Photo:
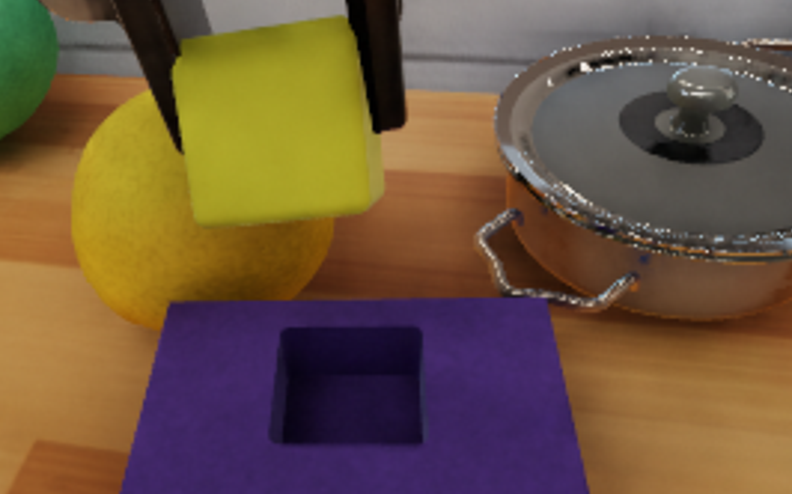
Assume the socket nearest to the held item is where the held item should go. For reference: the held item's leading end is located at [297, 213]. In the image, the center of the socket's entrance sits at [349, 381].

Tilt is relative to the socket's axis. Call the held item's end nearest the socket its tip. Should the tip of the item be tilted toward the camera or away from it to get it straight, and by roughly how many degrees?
Away from the camera, 33°

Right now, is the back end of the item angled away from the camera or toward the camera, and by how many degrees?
Away from the camera, 33 degrees

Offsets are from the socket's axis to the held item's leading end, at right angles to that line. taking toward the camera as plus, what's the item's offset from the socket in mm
-11.6 mm

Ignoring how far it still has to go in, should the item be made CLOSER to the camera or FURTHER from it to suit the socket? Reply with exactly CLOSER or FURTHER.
CLOSER

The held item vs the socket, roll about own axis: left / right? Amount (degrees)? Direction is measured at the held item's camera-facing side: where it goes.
4° left

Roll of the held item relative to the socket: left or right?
Left

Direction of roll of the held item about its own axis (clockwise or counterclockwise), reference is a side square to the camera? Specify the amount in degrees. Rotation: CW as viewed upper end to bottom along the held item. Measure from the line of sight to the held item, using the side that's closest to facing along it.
12° clockwise

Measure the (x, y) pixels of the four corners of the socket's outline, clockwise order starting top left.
[280, 327], [421, 325], [429, 445], [267, 444]

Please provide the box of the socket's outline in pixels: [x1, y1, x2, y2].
[267, 325, 429, 445]

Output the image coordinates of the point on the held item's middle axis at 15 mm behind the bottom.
[287, 125]

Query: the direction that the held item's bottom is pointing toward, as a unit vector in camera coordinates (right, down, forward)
[0.11, 0.96, 0.26]

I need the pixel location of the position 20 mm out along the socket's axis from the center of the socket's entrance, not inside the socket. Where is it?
[345, 312]

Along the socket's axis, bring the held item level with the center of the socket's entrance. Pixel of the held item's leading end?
[311, 341]
